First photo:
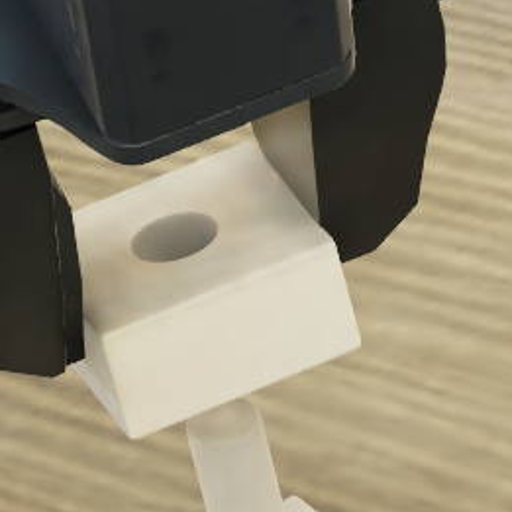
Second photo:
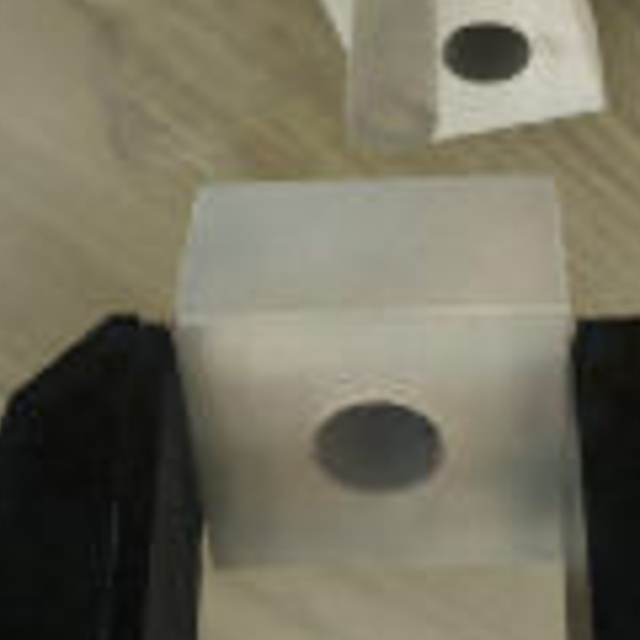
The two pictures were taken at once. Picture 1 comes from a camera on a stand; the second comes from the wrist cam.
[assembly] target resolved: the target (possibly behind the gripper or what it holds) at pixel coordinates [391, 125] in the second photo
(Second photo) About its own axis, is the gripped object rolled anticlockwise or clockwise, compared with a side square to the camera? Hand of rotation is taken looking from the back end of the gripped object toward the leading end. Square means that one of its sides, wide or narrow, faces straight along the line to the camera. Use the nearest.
Anticlockwise
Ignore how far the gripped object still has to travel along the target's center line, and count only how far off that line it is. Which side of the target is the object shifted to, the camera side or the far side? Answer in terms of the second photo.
The far side, 4.0 mm.
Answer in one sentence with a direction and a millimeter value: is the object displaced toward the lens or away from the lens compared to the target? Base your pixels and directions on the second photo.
It is displaced 4.0 mm away from the lens.
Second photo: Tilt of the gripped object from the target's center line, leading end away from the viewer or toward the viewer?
Away
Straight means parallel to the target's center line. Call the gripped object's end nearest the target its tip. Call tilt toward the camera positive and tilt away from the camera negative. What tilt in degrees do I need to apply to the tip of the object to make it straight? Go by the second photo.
+11°
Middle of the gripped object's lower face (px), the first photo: [205, 342]
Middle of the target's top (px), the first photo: [221, 419]
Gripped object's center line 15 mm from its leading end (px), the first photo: [175, 236]
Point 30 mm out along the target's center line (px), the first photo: [174, 235]
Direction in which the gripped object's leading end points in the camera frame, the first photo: [0.22, 0.83, 0.51]
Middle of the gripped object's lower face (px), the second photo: [383, 301]
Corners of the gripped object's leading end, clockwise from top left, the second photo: [196, 180], [554, 168], [553, 411], [229, 421]
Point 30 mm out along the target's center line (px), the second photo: [382, 430]
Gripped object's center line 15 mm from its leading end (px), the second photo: [379, 450]
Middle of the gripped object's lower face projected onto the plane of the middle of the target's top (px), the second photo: [388, 152]
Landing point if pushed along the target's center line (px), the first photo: [230, 440]
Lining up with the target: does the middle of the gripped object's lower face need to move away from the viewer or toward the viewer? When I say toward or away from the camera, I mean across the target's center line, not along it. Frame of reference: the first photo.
Away
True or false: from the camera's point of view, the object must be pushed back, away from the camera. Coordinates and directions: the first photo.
True
